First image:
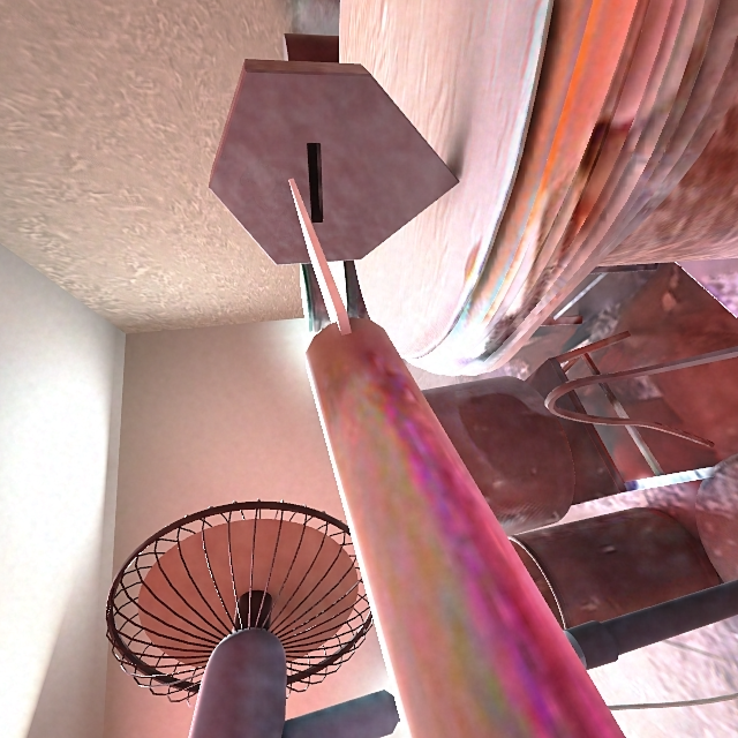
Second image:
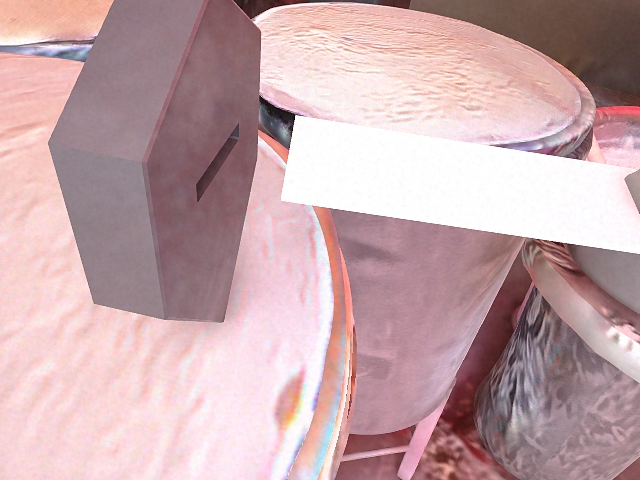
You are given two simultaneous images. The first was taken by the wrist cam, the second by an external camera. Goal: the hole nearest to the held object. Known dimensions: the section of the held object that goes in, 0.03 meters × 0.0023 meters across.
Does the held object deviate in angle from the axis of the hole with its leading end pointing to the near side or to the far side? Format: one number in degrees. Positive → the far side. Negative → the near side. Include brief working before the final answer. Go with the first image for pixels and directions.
If it were straight, the held object would be seen about 26° from end-on
It's seen about 19° from end-on
Its rear end leans 26 - 19 = 7° to the near side, so its leading end points to the far side
Answer: 7

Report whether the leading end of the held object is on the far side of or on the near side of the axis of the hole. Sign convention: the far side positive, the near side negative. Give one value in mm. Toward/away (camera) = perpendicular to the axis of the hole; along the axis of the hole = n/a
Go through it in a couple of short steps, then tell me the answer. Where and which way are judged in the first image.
The first image: leading end at x=301, y=218, hole at x=315, y=186
The second image: leading end at x=288, y=154, hole at x=219, y=159
Let g be the gap along the axis, d the offset away from the first image's camera, and s the offset to the right in the first image
s ≈ -9.2 mm
In the first image it looks 9.7 mm out along the axis: 0.39 g + 0.92 d + 0.06 s = 9.7
In the second image it looks 16.3 mm out along the axis: 0.96 g - 0.21 d + 0.21 s = 16.3
Solving: g = 19.6 mm, d = 2.8 mm
Answer: 2.8

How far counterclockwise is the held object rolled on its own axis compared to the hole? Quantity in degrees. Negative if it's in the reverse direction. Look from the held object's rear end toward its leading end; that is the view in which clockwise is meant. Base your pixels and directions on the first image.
10

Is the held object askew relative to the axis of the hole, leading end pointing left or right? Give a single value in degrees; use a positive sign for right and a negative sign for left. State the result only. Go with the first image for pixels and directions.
-4
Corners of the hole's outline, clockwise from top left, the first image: x=306, y=142, x=320, y=142, x=323, y=222, x=311, y=222
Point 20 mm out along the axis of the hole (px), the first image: x=322, y=206
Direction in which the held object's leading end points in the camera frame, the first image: [-0.28, -0.65, 0.71]
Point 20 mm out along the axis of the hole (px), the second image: x=291, y=174
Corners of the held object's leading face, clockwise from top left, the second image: x=295, y=114, x=294, y=120, x=280, y=201, x=281, y=195
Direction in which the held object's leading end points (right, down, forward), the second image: [-0.99, -0.15, -0.07]
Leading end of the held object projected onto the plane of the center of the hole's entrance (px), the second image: x=212, y=139
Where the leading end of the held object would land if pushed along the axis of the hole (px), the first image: x=297, y=197
